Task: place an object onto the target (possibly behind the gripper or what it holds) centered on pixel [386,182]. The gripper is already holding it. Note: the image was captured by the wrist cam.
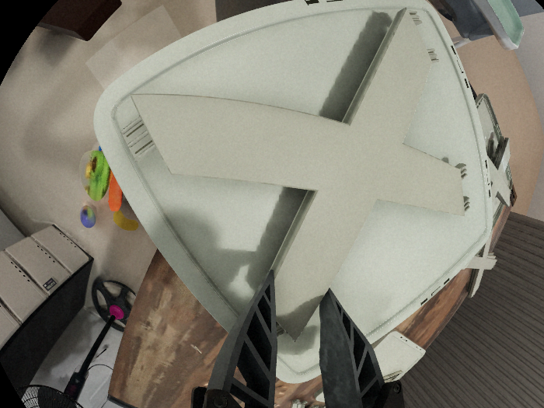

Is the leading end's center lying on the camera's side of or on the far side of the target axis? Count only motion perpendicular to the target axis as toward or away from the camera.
Camera's side
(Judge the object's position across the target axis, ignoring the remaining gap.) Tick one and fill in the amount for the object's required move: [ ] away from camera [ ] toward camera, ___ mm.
Away from camera, 28 mm
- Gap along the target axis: 0.009 m
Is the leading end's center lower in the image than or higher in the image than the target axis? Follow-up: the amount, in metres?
Higher, 0.008 m
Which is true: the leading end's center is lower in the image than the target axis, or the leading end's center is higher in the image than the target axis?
Higher
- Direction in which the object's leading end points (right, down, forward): [-0.30, -0.31, 0.90]
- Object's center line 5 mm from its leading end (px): x=360, y=163
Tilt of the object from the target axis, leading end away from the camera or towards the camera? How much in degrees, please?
Towards, 2 deg
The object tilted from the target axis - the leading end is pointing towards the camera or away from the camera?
Towards
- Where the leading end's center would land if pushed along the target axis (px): x=346, y=162
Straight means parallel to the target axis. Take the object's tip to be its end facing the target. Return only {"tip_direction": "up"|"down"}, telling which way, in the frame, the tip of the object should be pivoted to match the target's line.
{"tip_direction": "down"}
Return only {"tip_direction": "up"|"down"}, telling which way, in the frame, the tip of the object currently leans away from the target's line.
{"tip_direction": "up"}
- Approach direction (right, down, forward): [-0.27, -0.26, 0.93]
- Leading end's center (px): x=354, y=162
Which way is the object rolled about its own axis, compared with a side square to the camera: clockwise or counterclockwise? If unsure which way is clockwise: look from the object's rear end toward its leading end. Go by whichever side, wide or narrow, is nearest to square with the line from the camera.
Counterclockwise
